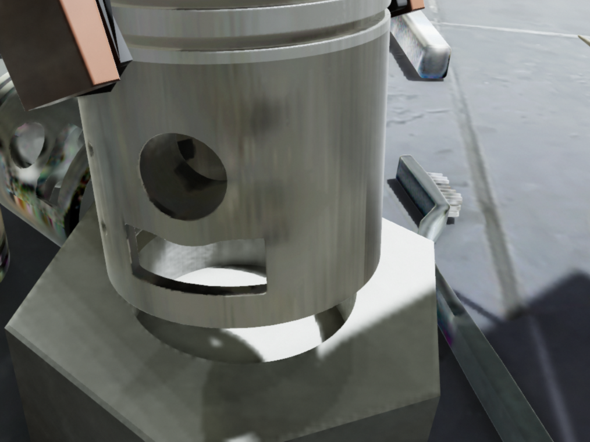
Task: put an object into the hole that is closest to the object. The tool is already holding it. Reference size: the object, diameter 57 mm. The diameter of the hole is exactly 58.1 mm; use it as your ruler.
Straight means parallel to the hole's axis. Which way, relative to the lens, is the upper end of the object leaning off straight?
Away from the lens

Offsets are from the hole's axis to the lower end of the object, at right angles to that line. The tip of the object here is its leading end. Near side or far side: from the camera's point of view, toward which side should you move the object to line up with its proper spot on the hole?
Far side

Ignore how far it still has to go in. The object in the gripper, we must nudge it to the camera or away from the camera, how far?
Away from the camera, 19.1 mm.

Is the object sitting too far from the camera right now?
No

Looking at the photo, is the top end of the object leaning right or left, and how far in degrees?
Left, 5°

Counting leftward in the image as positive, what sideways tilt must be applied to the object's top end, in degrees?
-5°

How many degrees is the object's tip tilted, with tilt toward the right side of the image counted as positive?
5°
